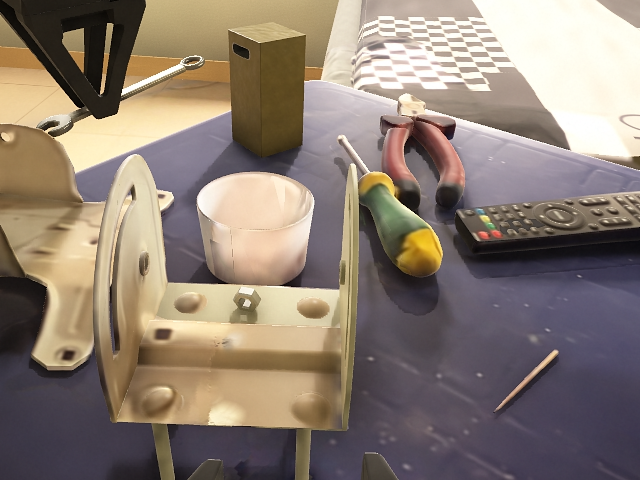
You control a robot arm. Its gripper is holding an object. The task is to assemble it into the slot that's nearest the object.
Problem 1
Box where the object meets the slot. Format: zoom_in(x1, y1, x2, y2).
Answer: zoom_in(90, 0, 260, 170)
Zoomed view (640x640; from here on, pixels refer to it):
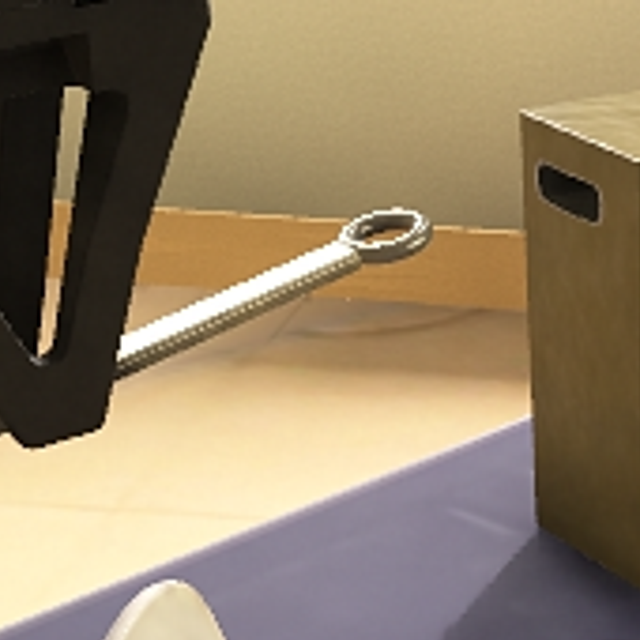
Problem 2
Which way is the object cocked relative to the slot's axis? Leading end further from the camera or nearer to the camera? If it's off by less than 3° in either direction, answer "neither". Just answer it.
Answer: neither
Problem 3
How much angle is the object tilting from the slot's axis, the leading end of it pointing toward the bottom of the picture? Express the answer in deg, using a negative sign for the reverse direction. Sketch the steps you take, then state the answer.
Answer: Leading end at (425, 219)
50 mm back along its center line: (196, 323)
If it were straight, that would be at (177, 264)
The difference has a component of 61.3 px toward the bottom of the picture
At about 5.92 px/mm, that's 61.3 / 5.92 = 10.4 mm
Its tail end leans asin(10.4 / 50) = 12° that way, so its leading end points toward the top of the picture
=> -12
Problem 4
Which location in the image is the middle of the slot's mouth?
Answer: (568, 193)
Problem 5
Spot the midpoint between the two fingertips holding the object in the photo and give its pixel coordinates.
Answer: (27, 415)
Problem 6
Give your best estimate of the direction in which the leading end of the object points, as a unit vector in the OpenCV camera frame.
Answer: [0.73, -0.51, 0.45]
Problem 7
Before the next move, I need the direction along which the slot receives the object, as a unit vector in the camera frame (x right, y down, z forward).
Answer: [0.77, -0.33, 0.55]
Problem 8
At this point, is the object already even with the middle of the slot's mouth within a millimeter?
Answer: no
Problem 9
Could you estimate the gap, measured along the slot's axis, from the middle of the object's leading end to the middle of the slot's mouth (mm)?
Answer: 32.3 mm
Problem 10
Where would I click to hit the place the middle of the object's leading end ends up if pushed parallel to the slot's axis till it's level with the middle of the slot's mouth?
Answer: (568, 192)
